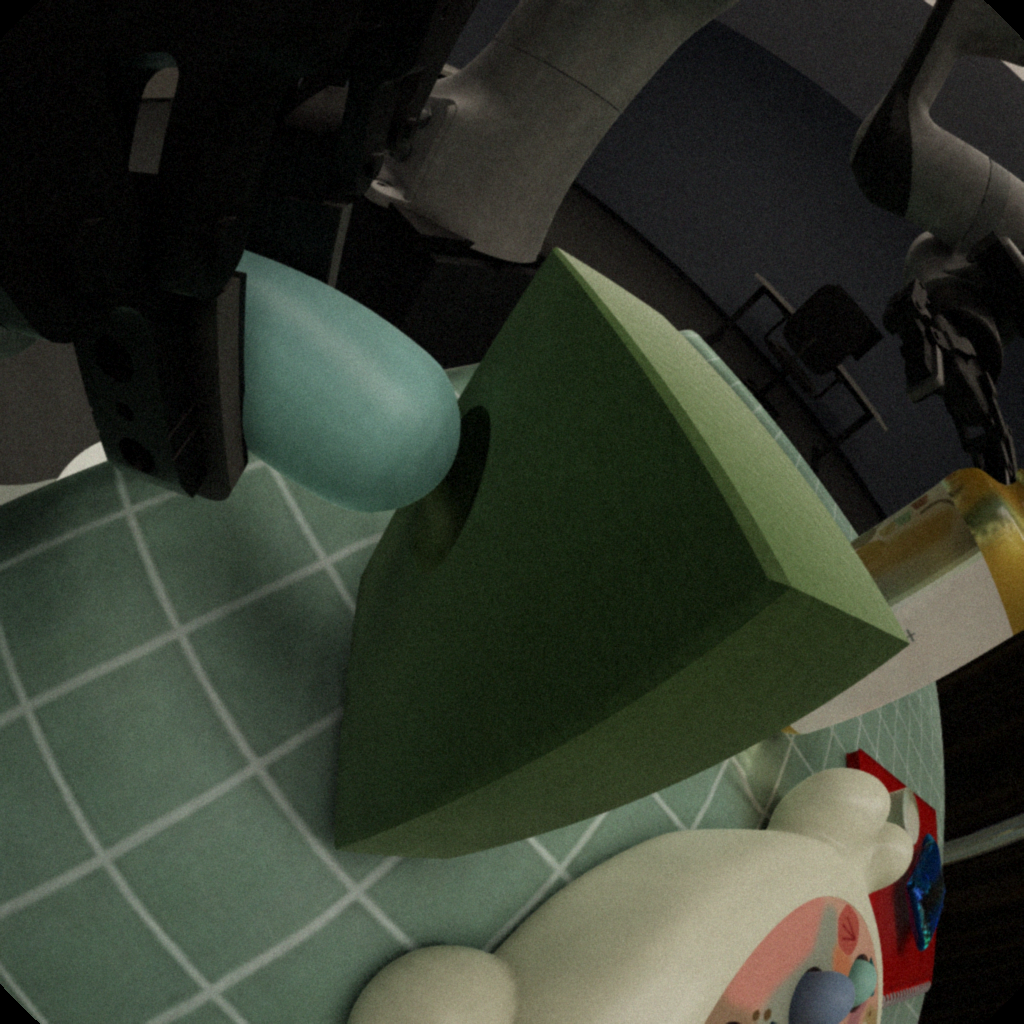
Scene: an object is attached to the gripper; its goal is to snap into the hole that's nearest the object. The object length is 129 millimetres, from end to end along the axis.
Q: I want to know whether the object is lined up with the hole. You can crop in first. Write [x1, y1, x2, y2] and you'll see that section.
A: [90, 300, 530, 740]
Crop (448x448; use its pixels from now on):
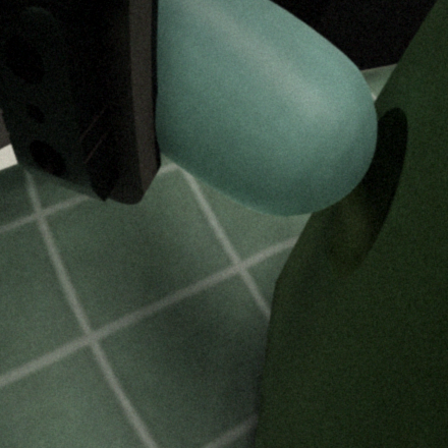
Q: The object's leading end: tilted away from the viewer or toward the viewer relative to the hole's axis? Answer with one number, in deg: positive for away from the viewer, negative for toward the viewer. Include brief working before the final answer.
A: If it were straight, the object would be seen about 75° from end-on
It's seen about 73° from end-on
Its back end leans 75 - 73 = 2° toward the viewer, so its leading end points away from the viewer
Answer: 2
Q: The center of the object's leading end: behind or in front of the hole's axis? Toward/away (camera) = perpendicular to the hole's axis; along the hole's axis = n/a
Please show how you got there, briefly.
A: Leading end at [360, 175], hole at [364, 191]
Gap along the axis ≈ 0.9 mm
Pushed straight in, it lands at [364, 176]
Its miss has a component of 4.8 px away from the viewer
Scale that way ≈ 1.48 px/mm
Offset = 4.8 / 1.48 = 3.2 mm
Answer: Behind
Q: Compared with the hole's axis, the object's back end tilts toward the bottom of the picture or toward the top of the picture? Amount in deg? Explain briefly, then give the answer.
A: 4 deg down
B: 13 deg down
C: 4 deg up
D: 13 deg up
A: Leading end at [360, 175]
30 mm back along its center line: [221, 79]
If it were straight, that would be at [202, 115]
The difference has a component of 39.7 px toward the top of the picture
At about 5.97 px/mm, that's 39.7 / 5.97 = 6.6 mm
Its back end leans asin(6.6 / 30) = 13° that way, so its leading end points toward the bottom of the picture
Answer: D
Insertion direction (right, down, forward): [0.86, 0.32, 0.40]
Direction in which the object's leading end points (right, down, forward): [0.74, 0.51, 0.45]
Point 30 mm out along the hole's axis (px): [200, 130]
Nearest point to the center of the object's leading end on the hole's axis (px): [359, 189]
